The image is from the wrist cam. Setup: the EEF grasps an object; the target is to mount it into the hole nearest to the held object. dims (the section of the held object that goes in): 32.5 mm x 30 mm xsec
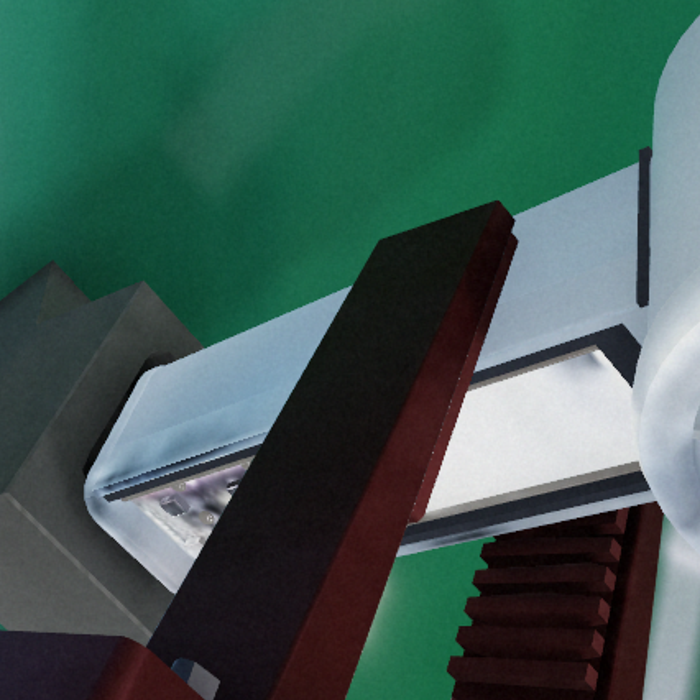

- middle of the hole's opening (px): (171, 457)
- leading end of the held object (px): (168, 478)
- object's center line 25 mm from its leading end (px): (265, 446)
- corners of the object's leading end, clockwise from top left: (148, 358), (249, 459), (190, 612), (71, 501)
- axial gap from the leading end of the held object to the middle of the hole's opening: 4.0 mm
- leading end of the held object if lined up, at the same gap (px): (186, 454)
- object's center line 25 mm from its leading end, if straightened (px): (266, 457)
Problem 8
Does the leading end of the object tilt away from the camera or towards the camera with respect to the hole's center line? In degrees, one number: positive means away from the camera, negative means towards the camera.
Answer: -1
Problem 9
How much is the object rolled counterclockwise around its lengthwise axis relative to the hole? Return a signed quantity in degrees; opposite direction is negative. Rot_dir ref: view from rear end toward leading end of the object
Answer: 1
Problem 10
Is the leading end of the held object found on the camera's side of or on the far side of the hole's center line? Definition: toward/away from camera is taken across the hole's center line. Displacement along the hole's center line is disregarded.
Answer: camera's side
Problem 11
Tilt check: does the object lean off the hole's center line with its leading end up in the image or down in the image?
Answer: down
